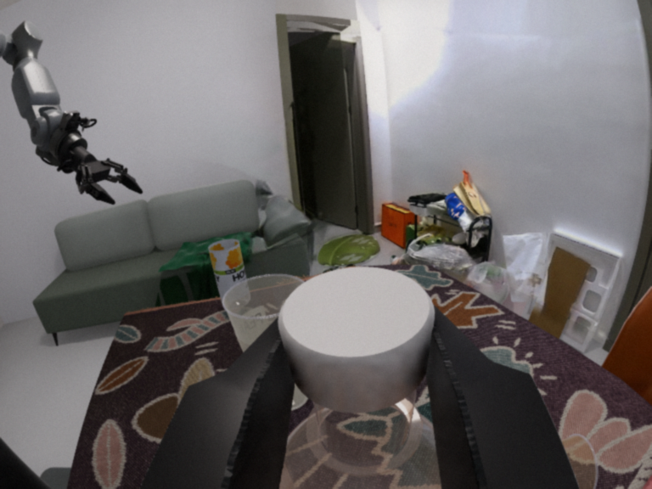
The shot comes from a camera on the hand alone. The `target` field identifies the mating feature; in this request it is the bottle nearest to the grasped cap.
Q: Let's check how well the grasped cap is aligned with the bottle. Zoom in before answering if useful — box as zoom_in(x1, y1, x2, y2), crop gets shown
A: zoom_in(210, 209, 490, 489)
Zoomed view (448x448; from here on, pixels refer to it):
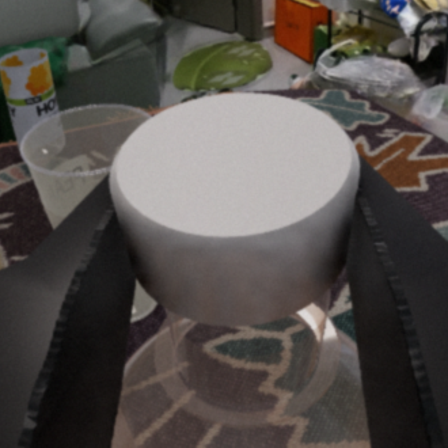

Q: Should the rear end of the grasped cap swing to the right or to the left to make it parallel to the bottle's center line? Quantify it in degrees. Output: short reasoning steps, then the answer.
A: Lower end at [238, 234]
10 mm back along its center line: [235, 183]
If it were straight, that would be at [237, 180]
The difference has a component of 1.9 px to the left
At about 7.45 px/mm, that's 1.9 / 7.45 = 0.3 mm
Its rear end leans asin(0.3 / 10) = 2° that way, so its lower end points to the right
=> Right, 2°

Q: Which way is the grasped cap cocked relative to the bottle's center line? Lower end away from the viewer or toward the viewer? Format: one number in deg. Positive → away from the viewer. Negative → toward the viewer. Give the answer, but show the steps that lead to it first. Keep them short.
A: If it were straight, the grasped cap would be seen about 48° from end-on
It's seen about 44° from end-on
Its rear end leans 48 - 44 = 4° toward the viewer, so its lower end points away from the viewer
=> +4

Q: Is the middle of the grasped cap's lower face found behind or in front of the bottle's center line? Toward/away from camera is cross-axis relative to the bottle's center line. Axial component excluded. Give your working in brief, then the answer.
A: Lower end at [238, 234], bottle at [248, 342]
Gap along the axis ≈ 33.5 mm
Pushed straight on, it lands at [240, 358]
Its miss has a component of 15.8 px toward the viewer
Scale that way ≈ 4.05 px/mm
Offset = 15.8 / 4.05 = 3.9 mm
=> In front

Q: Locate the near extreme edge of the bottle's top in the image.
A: [248, 423]
